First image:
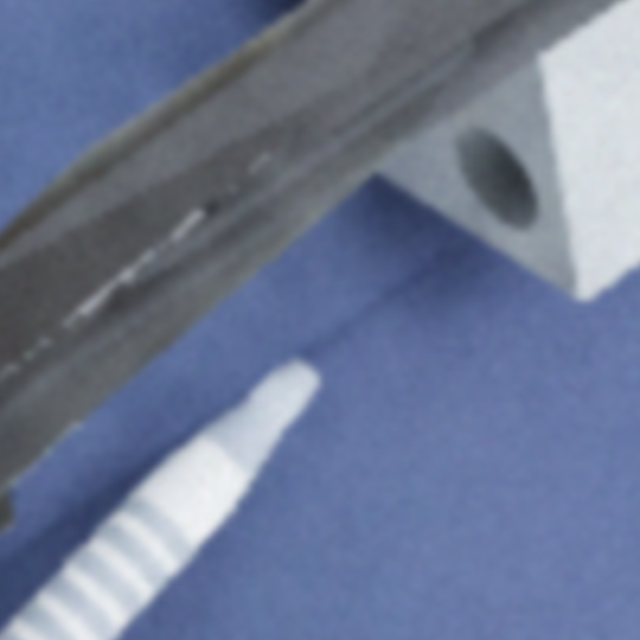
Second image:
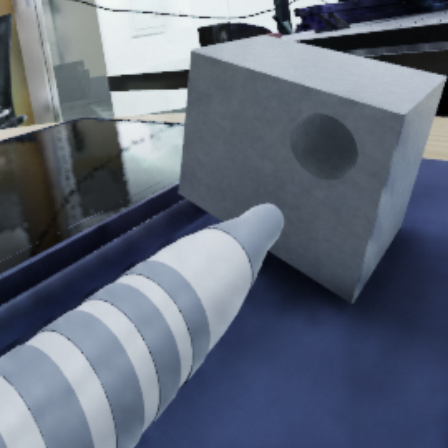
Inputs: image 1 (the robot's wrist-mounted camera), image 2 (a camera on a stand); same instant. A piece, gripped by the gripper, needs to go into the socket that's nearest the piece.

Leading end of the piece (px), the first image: (309, 367)
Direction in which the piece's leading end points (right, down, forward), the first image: [0.68, -0.71, 0.18]
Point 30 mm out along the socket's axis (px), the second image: (234, 209)
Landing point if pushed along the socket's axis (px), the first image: (514, 221)
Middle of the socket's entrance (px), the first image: (496, 178)
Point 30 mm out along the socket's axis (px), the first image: (283, 328)
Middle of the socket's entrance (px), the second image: (321, 146)
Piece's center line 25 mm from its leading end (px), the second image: (158, 319)
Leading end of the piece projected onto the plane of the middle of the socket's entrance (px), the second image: (351, 149)

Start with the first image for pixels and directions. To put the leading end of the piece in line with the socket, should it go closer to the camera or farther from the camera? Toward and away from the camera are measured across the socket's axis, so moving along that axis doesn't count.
Closer

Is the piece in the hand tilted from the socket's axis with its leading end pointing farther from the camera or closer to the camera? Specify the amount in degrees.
Farther, 1.8°

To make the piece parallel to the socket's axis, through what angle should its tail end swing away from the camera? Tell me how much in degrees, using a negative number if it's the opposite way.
1.8

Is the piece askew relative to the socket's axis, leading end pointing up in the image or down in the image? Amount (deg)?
Up, 10.8°

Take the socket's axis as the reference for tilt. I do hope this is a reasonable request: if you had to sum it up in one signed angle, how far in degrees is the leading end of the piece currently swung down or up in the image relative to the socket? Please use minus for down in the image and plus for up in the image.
+10.8°
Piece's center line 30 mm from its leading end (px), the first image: (126, 563)

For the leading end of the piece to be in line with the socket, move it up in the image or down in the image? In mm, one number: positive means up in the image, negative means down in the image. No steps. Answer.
5.1

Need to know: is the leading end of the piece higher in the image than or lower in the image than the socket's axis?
Lower
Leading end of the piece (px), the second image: (272, 216)

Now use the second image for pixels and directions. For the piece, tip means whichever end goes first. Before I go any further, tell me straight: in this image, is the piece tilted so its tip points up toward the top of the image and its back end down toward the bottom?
No

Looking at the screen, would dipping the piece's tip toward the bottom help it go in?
No
